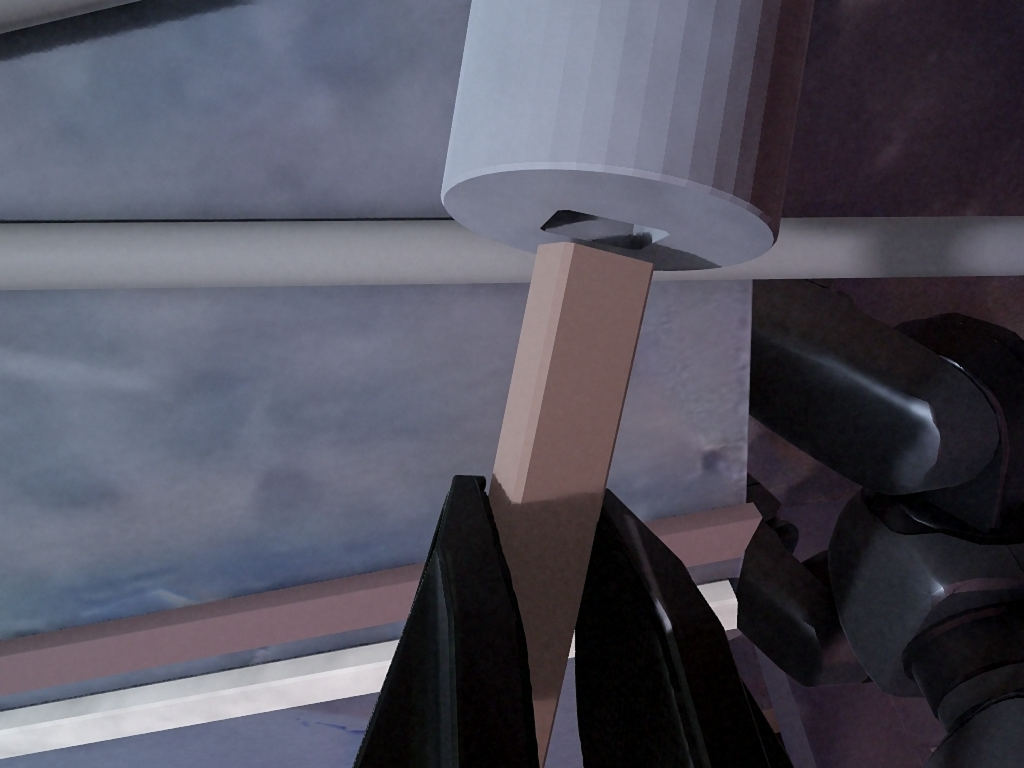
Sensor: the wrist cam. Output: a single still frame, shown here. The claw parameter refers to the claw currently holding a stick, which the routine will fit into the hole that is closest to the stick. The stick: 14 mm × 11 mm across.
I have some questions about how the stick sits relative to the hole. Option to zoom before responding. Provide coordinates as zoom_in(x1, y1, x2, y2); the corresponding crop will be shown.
zoom_in(390, 120, 890, 620)
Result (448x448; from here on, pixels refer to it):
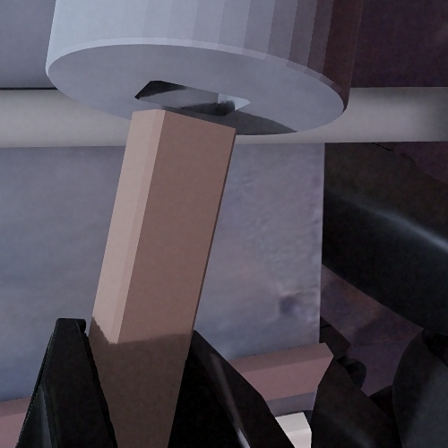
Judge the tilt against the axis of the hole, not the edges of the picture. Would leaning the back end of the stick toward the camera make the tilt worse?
No
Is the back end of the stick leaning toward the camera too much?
No
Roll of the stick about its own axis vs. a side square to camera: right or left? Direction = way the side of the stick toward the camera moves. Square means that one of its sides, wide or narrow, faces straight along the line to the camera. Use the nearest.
Right
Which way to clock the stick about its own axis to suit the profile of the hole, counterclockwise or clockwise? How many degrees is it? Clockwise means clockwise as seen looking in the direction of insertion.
Counterclockwise, 11°
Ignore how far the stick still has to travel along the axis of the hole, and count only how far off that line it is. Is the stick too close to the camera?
No.
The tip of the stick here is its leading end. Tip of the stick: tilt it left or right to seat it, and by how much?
Left by 3°
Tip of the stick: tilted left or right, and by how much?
Right by 3°
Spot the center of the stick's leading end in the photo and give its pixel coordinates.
(184, 120)
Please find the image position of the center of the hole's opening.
(189, 99)
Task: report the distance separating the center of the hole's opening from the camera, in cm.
8.8 cm
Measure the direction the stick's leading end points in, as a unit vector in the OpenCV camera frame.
[0.20, -0.98, -0.10]
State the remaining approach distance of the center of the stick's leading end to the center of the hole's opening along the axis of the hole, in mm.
2.9 mm
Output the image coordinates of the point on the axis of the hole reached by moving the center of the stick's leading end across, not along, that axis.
(187, 118)
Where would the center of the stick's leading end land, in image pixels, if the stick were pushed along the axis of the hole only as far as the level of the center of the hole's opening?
(186, 102)
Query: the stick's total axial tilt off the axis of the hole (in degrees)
7°
